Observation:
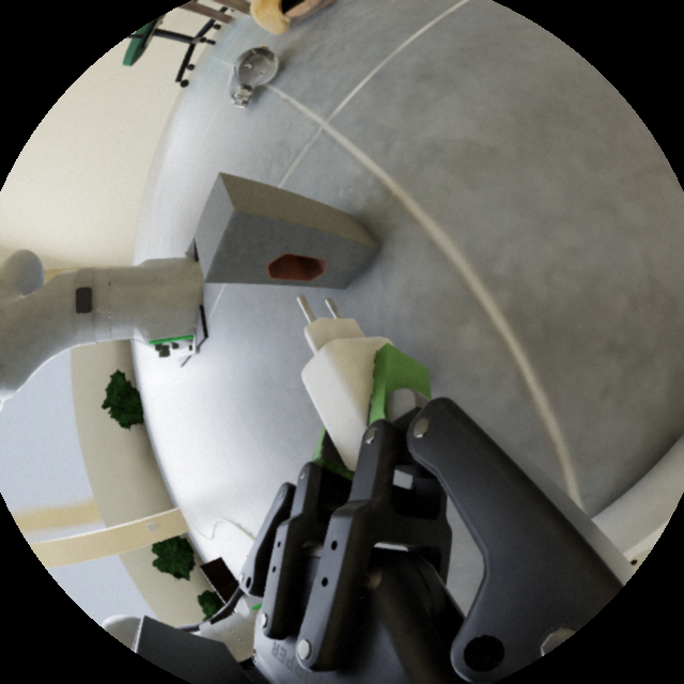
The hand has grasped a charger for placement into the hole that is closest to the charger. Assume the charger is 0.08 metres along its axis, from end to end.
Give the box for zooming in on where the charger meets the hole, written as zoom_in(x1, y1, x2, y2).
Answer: zoom_in(220, 200, 470, 450)
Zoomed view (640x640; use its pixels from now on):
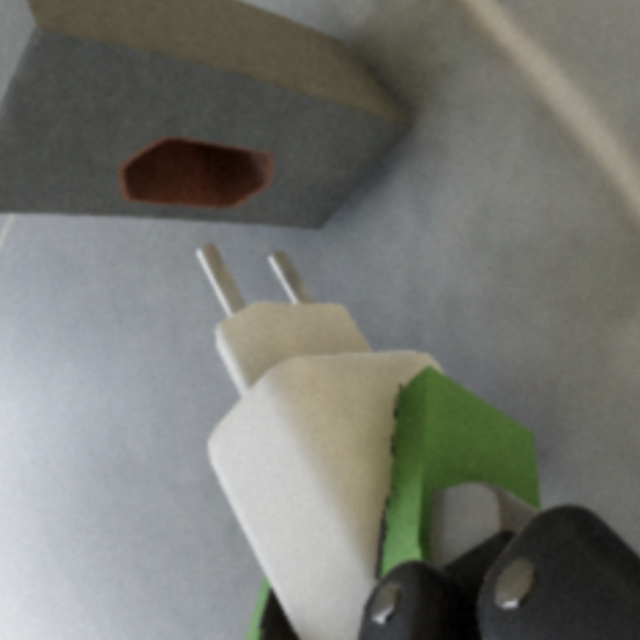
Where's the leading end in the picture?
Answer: (243, 254)
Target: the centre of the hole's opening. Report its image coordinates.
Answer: (200, 175)
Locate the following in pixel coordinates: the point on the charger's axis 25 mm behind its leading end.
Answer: (301, 357)
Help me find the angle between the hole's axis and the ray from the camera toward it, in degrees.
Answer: 52.9
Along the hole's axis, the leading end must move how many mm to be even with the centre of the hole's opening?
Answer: 11.5 mm
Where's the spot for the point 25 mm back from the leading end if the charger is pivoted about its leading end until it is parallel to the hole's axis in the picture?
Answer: (303, 359)
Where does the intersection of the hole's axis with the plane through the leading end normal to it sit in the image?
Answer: (226, 220)
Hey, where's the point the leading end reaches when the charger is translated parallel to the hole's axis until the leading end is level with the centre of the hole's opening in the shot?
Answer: (219, 211)
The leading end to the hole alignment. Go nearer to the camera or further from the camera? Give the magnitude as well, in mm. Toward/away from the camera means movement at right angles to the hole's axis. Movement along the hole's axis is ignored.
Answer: 13.6 mm nearer
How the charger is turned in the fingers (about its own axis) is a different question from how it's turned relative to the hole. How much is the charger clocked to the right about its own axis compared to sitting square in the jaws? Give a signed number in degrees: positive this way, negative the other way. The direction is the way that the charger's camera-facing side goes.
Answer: 0.3
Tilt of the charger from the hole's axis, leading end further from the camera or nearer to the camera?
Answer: Further
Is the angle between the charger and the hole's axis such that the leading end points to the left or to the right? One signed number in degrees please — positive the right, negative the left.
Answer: 0.5
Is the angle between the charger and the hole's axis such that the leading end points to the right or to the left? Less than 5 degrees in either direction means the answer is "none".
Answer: none
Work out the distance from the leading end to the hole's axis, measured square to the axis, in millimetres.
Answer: 13.6
